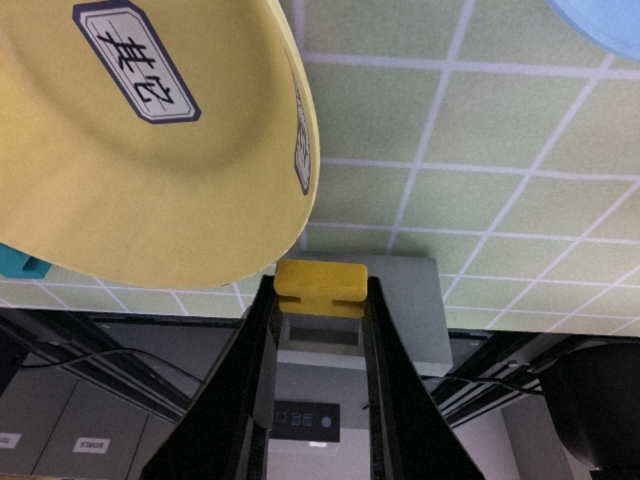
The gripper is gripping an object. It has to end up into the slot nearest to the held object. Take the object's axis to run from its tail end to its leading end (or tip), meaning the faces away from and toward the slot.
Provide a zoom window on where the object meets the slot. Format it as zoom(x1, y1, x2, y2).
zoom(240, 220, 390, 370)
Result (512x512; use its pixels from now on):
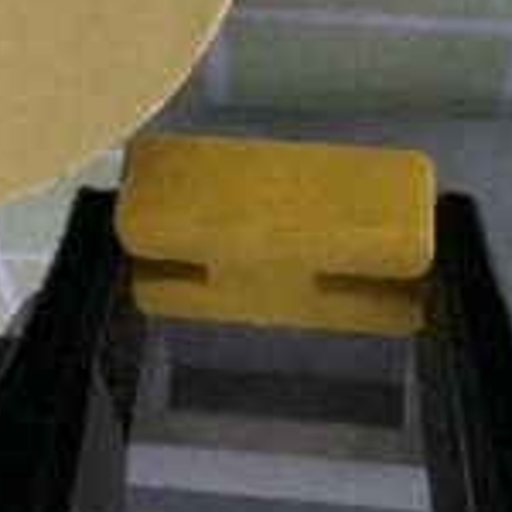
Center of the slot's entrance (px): (281, 375)
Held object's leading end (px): (280, 285)
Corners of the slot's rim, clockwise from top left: (162, 325), (411, 344), (409, 429), (148, 407)
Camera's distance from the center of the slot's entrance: 15.3 cm
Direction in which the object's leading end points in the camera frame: [0.03, 0.64, 0.76]
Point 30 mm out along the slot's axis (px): (275, 268)
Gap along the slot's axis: 22 mm
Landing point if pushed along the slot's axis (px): (284, 362)
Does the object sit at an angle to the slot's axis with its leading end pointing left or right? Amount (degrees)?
0 degrees
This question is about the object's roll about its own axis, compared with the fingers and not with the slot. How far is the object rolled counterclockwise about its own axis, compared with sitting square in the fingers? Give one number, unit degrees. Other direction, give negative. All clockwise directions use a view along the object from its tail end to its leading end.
-4
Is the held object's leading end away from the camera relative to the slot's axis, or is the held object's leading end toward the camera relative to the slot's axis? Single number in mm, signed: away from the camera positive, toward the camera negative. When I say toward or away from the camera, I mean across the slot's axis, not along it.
+2
